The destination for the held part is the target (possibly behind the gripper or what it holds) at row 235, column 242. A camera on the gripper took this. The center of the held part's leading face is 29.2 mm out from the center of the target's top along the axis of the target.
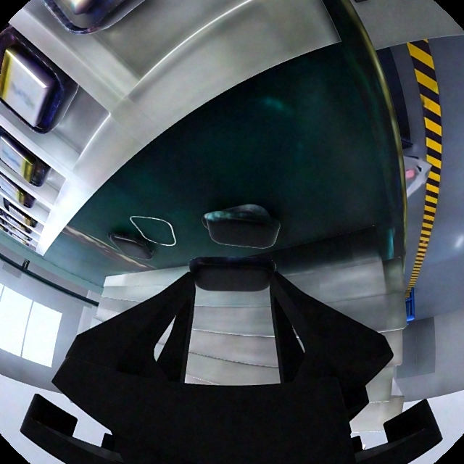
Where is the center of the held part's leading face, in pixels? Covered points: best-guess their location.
(232, 274)
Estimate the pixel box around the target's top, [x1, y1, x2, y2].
[206, 217, 279, 250]
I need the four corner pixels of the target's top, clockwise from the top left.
(206, 217), (279, 224), (271, 250), (212, 244)
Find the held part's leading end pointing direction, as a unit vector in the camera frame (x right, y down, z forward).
[0.03, -0.78, 0.62]
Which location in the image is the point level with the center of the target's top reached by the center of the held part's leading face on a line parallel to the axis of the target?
(238, 230)
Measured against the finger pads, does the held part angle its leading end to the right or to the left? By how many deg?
Hard to tell from this view: somewhere between 21° left and 10° right. I'd look again from closer, or from another side.
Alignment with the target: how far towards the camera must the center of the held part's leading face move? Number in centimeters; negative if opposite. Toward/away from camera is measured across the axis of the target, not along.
-0.62
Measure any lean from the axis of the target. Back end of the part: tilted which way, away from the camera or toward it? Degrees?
Toward the camera, 8°
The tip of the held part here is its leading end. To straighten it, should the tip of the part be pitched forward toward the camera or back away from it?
The tip should be pitched forward toward the camera.
